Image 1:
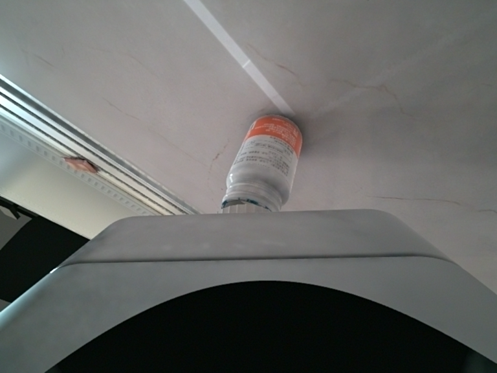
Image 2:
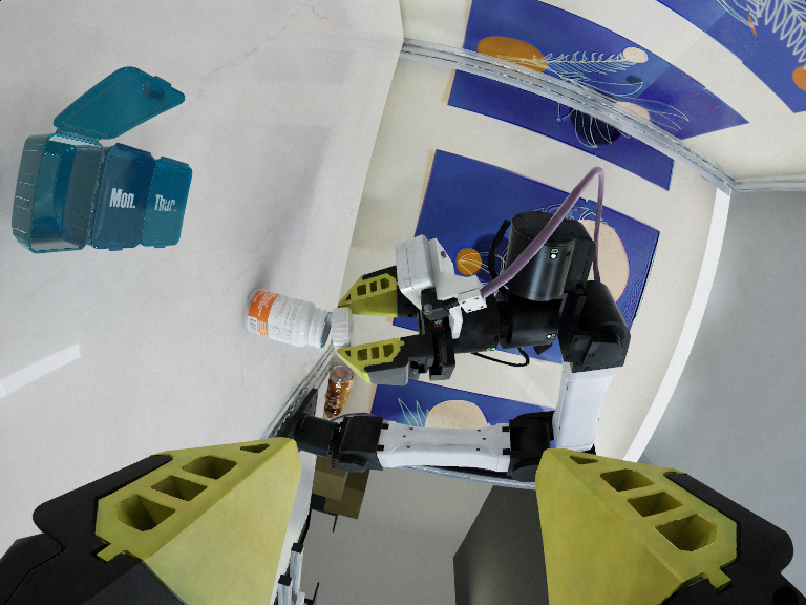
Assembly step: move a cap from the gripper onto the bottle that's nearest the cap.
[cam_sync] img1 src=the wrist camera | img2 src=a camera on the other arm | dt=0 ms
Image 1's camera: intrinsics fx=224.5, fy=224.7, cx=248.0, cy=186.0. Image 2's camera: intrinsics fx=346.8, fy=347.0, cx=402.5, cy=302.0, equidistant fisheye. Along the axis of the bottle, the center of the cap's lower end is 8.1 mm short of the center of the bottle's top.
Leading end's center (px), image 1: (245, 226)
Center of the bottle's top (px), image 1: (248, 216)
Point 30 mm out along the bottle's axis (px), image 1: (231, 263)
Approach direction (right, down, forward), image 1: [0.29, -0.77, 0.57]
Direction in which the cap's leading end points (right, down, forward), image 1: [0.01, -0.71, 0.70]
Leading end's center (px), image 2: (335, 330)
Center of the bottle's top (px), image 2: (326, 329)
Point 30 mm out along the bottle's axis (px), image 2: (357, 338)
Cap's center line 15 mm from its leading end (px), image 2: (351, 329)
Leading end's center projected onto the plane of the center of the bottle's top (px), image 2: (327, 328)
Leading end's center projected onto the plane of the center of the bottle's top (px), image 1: (249, 215)

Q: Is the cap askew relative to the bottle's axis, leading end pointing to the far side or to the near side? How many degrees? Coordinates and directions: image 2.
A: 0.0°

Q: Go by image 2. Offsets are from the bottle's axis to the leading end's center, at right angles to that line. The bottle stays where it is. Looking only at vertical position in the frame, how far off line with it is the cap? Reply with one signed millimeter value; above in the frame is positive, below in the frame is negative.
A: +1.3 mm

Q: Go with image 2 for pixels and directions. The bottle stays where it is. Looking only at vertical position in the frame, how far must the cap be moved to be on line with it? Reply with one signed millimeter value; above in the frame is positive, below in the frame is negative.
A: -1.3 mm

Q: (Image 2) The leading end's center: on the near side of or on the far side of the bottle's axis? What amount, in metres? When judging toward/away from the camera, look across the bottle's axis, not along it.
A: Near side, 0.0011 m

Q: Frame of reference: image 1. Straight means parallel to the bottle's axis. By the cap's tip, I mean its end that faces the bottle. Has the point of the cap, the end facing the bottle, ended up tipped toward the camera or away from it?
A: Away from it

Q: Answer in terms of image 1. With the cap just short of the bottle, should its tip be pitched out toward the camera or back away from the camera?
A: Out toward the camera

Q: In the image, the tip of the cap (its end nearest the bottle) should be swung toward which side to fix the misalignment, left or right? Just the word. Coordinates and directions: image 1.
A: right
